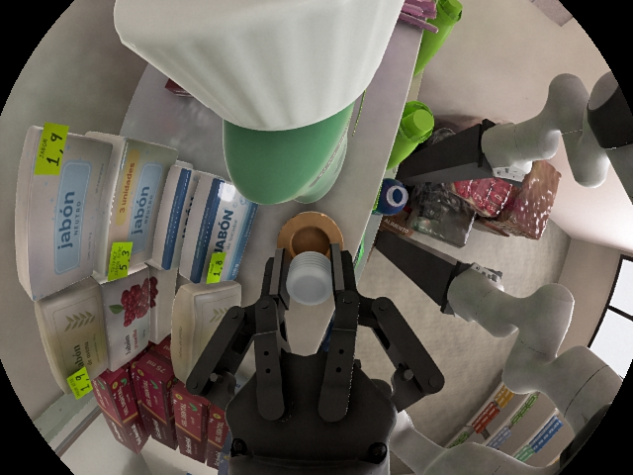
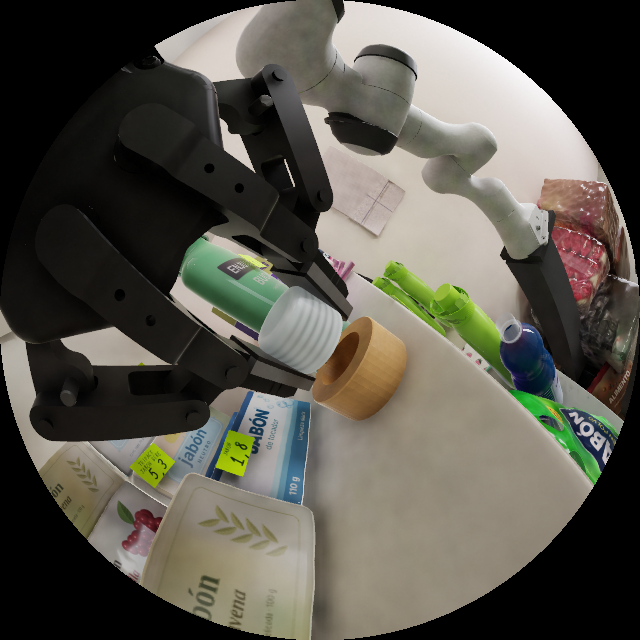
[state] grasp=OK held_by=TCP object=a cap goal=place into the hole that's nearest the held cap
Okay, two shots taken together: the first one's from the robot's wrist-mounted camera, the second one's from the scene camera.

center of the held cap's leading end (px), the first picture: (311,270)
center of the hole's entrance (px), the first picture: (309,246)
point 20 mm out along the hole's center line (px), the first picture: (308,252)
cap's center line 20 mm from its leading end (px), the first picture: (309,287)
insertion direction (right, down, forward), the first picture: [0.02, -0.16, 0.99]
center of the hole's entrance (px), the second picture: (339,357)
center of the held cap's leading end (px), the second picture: (318,341)
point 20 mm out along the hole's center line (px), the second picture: (306,336)
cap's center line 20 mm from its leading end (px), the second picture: (279,318)
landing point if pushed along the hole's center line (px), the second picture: (349,361)
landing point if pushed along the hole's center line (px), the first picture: (311,263)
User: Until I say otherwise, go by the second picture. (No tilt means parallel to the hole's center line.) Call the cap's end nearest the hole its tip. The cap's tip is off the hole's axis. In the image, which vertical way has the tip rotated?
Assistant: Up
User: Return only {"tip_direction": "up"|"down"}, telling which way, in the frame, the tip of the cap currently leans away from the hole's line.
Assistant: {"tip_direction": "up"}
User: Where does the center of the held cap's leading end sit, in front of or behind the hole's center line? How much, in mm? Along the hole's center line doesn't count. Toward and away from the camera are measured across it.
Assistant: in front, 13.7 mm
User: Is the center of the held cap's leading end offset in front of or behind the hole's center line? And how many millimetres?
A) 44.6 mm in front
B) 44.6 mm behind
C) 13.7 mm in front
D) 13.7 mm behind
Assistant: C
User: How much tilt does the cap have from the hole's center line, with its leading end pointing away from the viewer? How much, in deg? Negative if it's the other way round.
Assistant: +14
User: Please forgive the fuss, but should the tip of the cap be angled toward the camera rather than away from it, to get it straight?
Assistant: Yes
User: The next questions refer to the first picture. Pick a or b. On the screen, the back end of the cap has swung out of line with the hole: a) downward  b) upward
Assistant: a
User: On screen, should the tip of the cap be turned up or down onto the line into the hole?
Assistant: down
